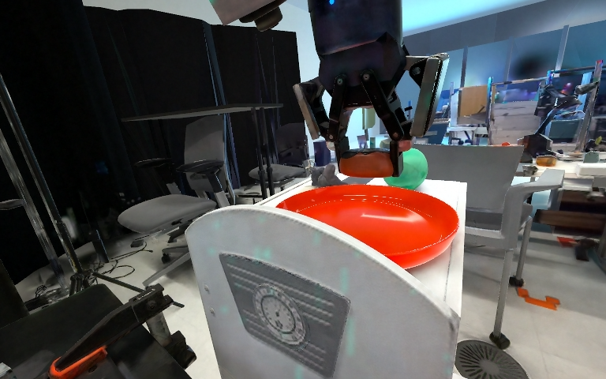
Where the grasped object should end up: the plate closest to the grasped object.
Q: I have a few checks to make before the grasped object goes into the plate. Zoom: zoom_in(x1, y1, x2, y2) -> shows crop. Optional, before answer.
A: zoom_in(230, 59, 550, 379)
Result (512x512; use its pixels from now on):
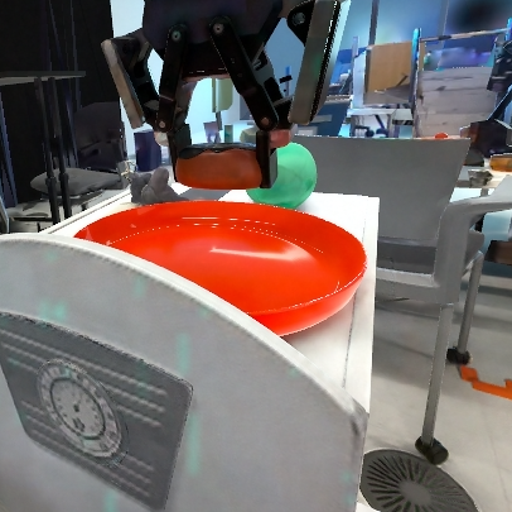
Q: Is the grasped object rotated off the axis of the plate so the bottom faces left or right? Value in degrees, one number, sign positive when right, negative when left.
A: -2.7
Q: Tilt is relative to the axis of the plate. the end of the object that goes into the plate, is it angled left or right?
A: left
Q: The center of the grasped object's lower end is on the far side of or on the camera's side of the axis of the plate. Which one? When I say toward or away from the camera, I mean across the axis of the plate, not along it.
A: Far side
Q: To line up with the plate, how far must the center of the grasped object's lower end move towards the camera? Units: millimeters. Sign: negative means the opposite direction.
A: 22
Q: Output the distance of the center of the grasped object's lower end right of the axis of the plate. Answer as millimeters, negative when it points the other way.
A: 12
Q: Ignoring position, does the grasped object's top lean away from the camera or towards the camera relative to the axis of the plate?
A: Away
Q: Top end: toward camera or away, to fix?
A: toward
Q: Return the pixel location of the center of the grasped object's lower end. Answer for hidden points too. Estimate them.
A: (220, 185)
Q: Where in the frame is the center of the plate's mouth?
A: (203, 240)
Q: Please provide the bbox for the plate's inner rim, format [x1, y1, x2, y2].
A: [67, 201, 362, 316]
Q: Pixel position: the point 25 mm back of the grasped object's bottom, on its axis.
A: (222, 148)
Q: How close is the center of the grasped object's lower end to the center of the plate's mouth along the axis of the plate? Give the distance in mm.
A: 31 mm
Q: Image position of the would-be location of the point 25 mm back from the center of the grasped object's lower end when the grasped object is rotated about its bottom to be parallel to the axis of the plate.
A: (220, 148)
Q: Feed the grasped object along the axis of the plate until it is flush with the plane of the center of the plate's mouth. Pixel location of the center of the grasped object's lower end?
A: (220, 228)
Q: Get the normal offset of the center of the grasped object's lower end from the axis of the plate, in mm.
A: 25 mm
